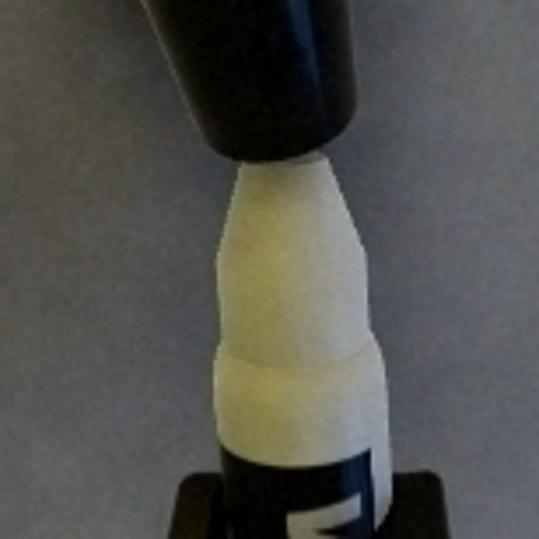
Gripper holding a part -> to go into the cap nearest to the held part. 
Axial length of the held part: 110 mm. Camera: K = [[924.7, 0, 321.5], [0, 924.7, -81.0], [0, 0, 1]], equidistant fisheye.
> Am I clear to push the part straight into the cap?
No. Swing the part's tail end 11° right and 26° away from the camera, pivoting on its leading end. Move the part 1 mm right and 1 mm away from the camera. Then guide it straight in.
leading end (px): [283, 158]
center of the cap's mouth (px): [278, 109]
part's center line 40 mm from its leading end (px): [309, 516]
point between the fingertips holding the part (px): [315, 525]
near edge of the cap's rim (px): [290, 155]
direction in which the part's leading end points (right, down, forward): [-0.06, -1.00, 0.06]
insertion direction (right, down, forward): [-0.18, -0.90, -0.39]
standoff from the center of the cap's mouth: 5 mm
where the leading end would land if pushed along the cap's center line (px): [272, 115]
